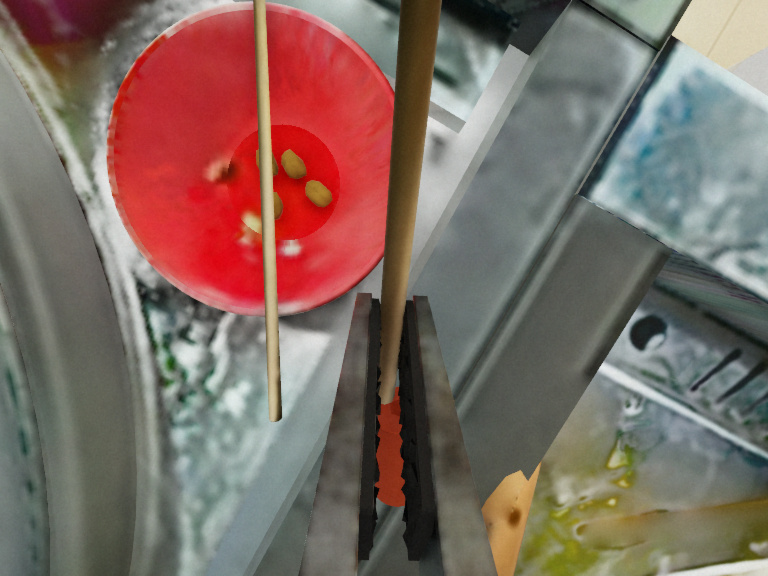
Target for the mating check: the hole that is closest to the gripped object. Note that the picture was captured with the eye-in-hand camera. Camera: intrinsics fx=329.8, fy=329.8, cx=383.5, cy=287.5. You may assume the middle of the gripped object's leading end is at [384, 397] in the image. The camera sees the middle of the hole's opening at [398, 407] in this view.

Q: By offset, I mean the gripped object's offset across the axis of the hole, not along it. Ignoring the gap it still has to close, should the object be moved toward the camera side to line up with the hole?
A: No

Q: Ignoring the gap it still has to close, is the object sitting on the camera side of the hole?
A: Yes

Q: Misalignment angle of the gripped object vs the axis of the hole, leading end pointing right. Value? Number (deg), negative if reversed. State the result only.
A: -3

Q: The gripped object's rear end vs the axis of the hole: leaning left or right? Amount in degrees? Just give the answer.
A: right, 3°

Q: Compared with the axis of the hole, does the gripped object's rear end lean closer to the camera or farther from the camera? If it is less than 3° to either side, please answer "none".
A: closer

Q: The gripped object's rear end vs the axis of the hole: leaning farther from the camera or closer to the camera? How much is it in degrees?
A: closer, 11°

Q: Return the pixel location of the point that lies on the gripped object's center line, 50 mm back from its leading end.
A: [395, 278]

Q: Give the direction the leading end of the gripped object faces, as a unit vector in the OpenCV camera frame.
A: [-0.05, 0.79, 0.61]

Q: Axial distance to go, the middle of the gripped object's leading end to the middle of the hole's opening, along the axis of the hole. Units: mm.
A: 11.5 mm

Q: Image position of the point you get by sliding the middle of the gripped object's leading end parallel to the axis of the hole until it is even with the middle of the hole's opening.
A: [384, 421]
